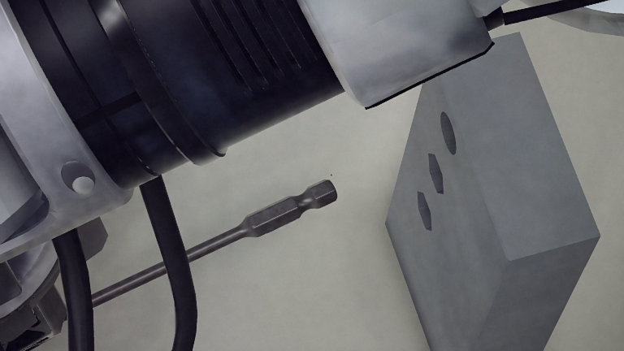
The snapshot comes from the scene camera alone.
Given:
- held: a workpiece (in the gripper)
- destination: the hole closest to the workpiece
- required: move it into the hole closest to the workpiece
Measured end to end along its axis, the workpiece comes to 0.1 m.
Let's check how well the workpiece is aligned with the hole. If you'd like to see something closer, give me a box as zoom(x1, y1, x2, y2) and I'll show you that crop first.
zoom(140, 0, 470, 330)
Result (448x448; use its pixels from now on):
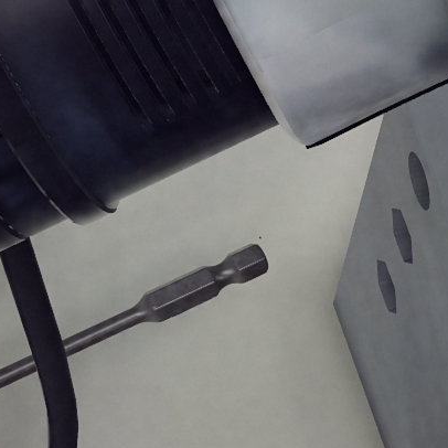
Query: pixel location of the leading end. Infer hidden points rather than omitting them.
[262, 256]
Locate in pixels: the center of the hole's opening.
[402, 235]
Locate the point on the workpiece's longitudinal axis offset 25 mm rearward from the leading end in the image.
[152, 307]
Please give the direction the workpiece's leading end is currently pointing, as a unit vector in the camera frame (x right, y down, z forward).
[0.89, -0.41, 0.21]
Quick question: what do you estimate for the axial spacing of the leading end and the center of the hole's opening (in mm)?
30.2
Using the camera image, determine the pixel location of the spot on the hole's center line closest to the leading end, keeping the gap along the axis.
[263, 272]
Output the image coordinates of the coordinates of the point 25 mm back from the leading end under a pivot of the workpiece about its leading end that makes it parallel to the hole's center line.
[145, 287]
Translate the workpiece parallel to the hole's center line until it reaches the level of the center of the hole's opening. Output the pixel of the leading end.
[402, 219]
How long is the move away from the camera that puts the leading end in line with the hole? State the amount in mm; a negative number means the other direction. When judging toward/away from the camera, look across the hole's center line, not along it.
3.7
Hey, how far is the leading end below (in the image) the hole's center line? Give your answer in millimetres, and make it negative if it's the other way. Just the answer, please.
-3.3
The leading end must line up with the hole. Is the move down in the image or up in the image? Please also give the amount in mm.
3.3 mm down
